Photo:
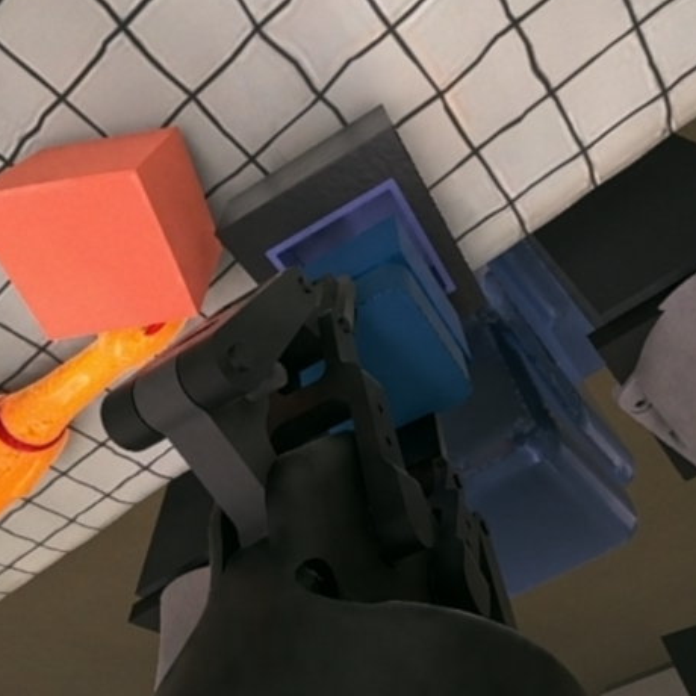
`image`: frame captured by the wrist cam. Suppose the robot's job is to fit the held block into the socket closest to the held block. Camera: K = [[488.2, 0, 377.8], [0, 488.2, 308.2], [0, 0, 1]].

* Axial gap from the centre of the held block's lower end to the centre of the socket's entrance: 24.7 mm
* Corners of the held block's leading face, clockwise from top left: (278, 281), (394, 213), (458, 315), (351, 369)
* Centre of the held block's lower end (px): (371, 298)
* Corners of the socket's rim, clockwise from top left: (275, 255), (389, 188), (447, 287), (344, 341)
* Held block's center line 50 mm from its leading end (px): (373, 364)
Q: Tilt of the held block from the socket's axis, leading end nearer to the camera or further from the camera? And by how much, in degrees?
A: Further, 3.2 degrees
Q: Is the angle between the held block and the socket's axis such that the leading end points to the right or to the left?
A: Right
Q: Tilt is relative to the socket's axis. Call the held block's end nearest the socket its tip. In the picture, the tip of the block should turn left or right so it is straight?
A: left
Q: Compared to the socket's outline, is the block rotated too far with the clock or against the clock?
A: against
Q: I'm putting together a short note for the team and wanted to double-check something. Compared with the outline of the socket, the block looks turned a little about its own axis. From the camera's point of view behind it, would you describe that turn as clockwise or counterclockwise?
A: Counterclockwise
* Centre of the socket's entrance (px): (364, 271)
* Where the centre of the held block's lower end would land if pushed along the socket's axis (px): (366, 272)
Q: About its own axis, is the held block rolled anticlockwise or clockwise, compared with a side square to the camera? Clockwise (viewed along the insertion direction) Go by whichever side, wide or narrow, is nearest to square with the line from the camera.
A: Anticlockwise
